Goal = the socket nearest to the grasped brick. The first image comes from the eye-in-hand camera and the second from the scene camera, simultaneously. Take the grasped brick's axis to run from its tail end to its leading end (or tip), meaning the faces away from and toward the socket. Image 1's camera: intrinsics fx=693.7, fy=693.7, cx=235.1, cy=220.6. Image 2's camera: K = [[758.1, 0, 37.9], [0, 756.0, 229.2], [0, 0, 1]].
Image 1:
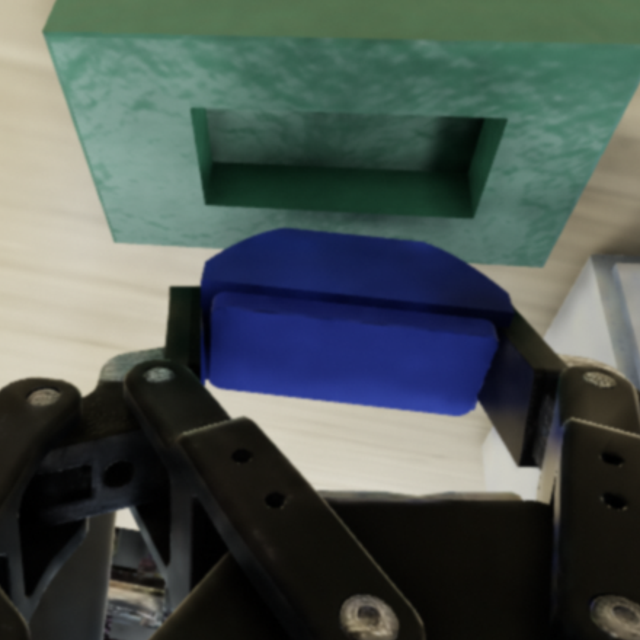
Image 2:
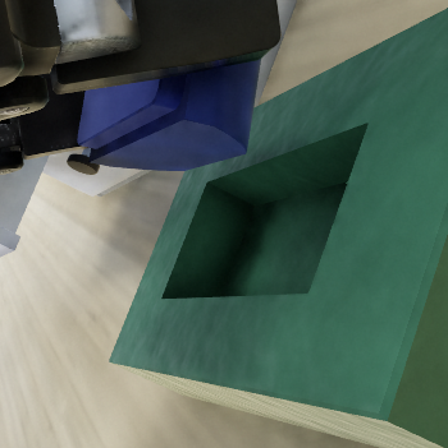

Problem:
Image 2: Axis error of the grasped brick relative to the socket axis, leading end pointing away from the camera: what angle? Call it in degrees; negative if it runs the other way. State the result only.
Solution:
5
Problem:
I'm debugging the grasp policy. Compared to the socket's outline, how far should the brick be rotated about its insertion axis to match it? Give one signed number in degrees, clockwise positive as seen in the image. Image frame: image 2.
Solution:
-5°
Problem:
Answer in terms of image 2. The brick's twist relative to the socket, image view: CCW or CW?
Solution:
CW
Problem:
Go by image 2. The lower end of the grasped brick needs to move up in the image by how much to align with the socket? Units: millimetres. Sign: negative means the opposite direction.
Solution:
-23
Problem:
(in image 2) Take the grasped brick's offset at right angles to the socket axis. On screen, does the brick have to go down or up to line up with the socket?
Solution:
Down
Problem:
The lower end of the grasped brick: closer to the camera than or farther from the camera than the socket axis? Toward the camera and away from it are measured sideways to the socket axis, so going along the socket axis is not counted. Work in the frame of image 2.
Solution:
Farther
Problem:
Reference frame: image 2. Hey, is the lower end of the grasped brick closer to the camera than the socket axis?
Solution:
No
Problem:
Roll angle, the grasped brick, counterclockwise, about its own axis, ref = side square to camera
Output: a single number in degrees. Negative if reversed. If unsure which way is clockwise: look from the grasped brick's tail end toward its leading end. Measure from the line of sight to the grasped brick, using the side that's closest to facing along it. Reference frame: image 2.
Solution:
17
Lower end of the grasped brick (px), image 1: (343, 286)
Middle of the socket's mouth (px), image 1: (340, 166)
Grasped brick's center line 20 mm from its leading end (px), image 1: (345, 349)
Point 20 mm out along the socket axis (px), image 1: (338, 238)
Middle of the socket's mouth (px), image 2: (246, 226)
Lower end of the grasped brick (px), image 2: (223, 91)
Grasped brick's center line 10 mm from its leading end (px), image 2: (181, 81)
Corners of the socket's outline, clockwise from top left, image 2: (206, 182), (369, 122), (308, 293), (160, 299)
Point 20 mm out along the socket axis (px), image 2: (165, 185)
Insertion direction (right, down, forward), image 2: [0.89, 0.42, 0.16]
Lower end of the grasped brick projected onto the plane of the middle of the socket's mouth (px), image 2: (280, 121)
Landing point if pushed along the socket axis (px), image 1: (344, 236)
